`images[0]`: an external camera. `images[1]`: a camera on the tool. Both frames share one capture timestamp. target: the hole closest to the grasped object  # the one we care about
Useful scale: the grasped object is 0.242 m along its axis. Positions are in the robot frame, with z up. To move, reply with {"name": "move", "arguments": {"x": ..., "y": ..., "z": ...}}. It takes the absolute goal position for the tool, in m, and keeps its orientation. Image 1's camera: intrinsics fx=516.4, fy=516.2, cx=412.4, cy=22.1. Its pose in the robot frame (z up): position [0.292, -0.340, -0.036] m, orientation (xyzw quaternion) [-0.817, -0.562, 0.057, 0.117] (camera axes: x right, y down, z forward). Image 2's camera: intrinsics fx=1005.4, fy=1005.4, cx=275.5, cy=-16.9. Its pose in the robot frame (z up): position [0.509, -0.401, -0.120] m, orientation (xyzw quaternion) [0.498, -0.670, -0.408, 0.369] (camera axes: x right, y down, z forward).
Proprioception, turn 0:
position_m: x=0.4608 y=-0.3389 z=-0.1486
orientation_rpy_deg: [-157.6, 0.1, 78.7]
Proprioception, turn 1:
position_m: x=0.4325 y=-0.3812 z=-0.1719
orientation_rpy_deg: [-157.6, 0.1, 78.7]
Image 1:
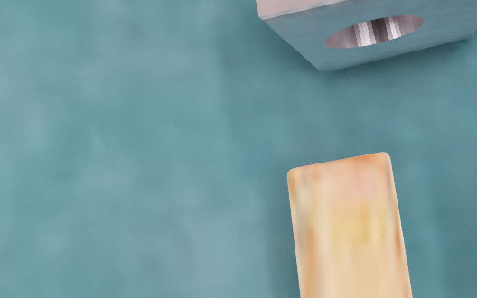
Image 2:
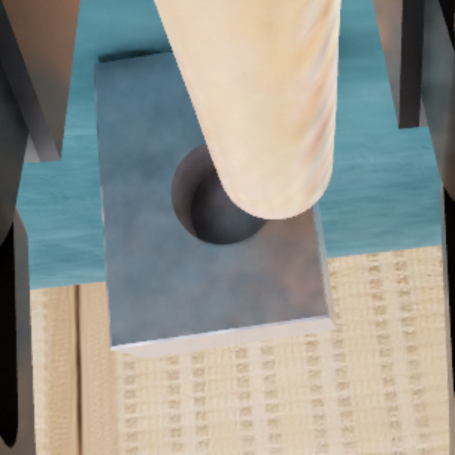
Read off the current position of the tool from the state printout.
x=0.4325 y=-0.3812 z=-0.1719
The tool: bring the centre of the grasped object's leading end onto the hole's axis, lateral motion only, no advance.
{"name": "move", "arguments": {"x": 0.4346, "y": -0.3649, "z": -0.1739}}
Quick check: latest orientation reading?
[-157.6, 0.1, 78.7]
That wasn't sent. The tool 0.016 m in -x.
{"name": "move", "arguments": {"x": 0.4165, "y": -0.3812, "z": -0.1719}}
